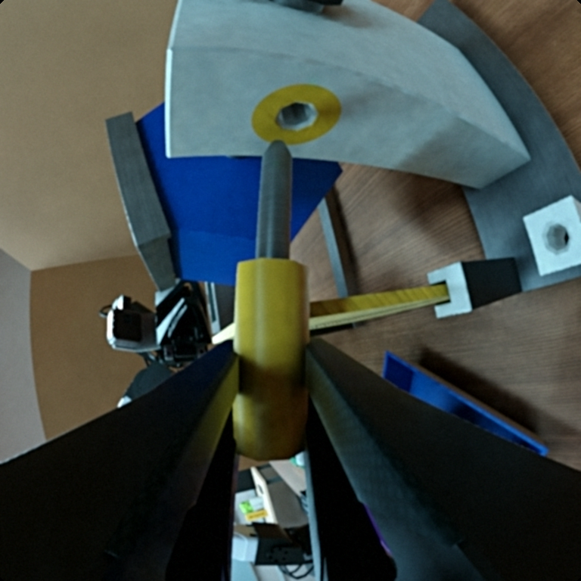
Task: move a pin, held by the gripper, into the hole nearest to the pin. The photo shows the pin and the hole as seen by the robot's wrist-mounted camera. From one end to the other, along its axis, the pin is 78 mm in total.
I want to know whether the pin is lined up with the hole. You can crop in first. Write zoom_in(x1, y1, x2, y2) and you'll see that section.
zoom_in(160, 60, 350, 250)
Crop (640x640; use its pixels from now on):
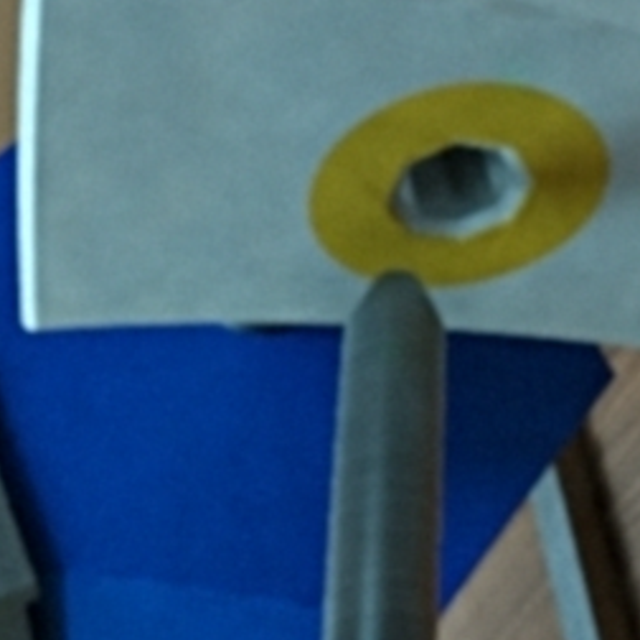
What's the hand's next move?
Swing the pin's back end 12 degrees right and 3 degrees to the far side, pivoting on its leading end. Shift the pin 0.70 cm right and 0.19 cm to the near side. Then slide it straight in.
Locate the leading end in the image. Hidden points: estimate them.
[397, 282]
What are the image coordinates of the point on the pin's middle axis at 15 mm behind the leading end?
[390, 432]
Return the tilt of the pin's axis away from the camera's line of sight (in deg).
50 degrees
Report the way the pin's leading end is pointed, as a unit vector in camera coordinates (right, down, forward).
[0.02, -0.98, 0.17]
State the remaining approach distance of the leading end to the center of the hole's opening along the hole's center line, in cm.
0.65 cm
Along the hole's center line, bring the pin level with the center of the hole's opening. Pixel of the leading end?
[385, 228]
